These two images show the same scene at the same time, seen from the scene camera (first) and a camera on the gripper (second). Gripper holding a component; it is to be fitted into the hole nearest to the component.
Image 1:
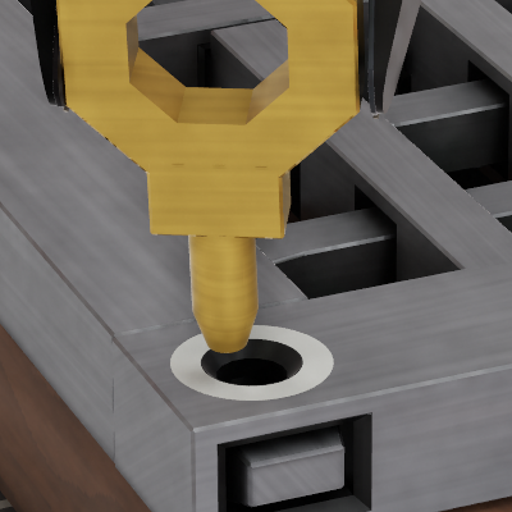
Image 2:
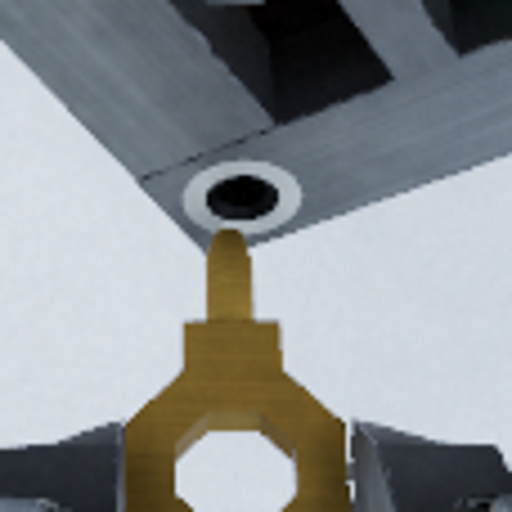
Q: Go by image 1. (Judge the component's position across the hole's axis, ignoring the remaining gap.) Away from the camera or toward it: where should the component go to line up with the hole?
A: Away from it
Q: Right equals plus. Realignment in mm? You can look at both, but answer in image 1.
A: 2.2 mm
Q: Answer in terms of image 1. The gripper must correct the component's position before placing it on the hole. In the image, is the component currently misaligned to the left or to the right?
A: To the left
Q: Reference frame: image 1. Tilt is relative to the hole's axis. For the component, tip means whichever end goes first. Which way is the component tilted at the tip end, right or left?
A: Right
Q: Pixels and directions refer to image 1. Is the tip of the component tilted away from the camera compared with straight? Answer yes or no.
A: yes
